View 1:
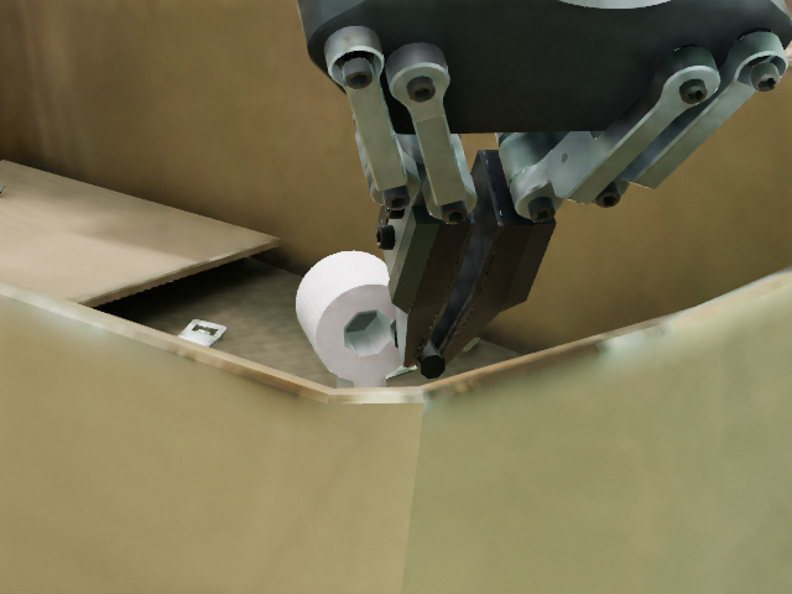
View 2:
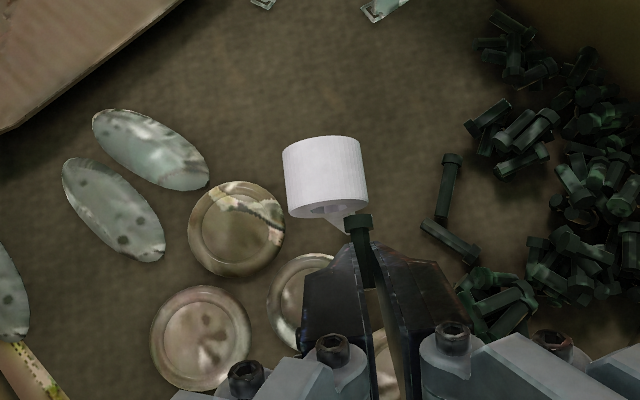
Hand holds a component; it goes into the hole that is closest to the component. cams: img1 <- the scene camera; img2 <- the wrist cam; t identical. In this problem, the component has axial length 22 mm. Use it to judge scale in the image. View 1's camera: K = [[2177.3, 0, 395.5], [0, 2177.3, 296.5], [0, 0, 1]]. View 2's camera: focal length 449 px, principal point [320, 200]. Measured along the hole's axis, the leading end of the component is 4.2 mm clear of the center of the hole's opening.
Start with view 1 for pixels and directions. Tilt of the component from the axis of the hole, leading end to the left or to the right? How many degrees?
Right, 1.4 deg
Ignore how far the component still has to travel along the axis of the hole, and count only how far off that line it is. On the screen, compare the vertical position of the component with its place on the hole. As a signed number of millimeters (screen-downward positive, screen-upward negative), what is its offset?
-1.7 mm
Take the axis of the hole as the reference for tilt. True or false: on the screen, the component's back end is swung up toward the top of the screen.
True
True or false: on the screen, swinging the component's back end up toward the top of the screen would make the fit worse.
True
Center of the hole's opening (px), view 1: [367, 333]
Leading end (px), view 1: [408, 329]
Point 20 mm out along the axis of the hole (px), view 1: [390, 370]
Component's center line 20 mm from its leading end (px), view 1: [431, 364]
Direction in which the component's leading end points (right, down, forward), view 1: [-0.24, -0.37, 0.90]
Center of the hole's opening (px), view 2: [328, 209]
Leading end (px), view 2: [357, 217]
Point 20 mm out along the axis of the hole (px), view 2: [337, 273]
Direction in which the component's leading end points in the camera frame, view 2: [-0.10, -0.96, 0.26]
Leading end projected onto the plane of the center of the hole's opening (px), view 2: [355, 203]
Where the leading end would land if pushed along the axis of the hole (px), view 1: [403, 322]
